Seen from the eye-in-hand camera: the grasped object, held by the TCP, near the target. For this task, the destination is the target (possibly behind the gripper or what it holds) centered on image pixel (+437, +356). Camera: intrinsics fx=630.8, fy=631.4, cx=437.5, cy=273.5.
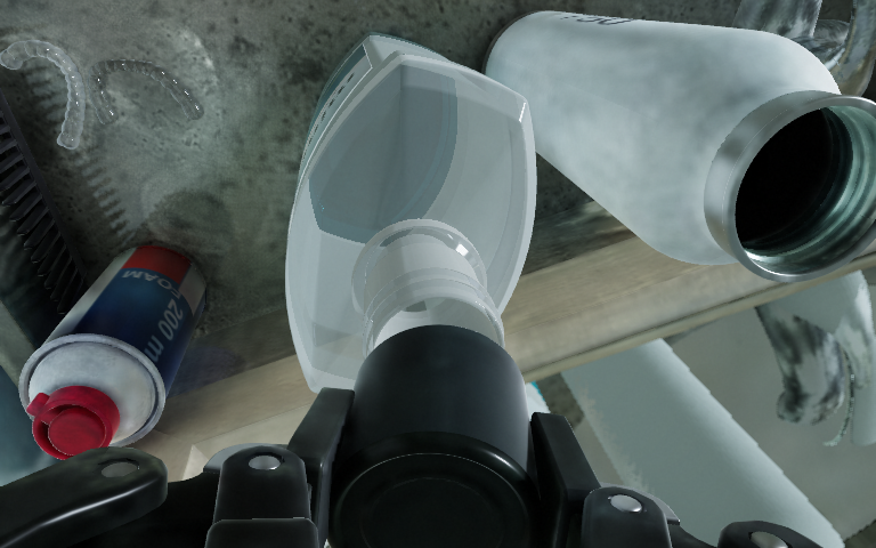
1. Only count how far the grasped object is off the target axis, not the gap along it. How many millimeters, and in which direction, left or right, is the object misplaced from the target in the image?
1.9 mm, left

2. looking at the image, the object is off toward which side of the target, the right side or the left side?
the left side

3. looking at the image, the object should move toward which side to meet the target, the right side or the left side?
the right side

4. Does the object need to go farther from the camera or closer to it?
Closer to the camera, by 7.5 mm.

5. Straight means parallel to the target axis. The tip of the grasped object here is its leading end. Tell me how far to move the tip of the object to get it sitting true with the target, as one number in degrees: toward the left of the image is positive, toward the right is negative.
10°

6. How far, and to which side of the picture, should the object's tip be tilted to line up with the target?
10° to the left
